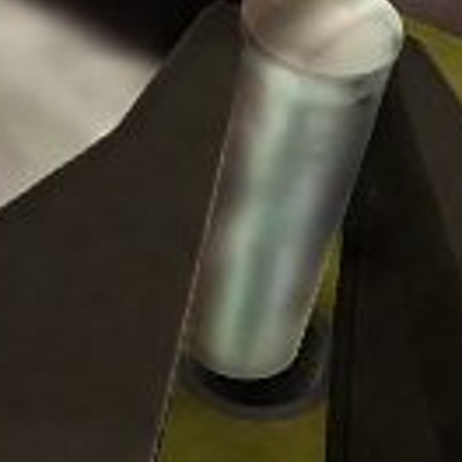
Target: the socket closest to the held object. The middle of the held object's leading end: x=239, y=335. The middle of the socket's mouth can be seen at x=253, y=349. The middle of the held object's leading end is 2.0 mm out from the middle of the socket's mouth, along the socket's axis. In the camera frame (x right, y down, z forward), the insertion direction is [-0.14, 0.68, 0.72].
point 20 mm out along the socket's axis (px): x=290, y=212
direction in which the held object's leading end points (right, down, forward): [-0.15, 0.70, 0.70]
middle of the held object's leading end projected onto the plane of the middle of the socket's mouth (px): x=235, y=348
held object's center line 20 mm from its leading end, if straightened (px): x=274, y=196
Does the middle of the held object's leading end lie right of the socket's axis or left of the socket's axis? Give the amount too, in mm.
left, 2 mm
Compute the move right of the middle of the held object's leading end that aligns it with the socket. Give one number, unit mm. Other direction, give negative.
2
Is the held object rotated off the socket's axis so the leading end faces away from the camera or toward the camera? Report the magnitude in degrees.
toward, 1°
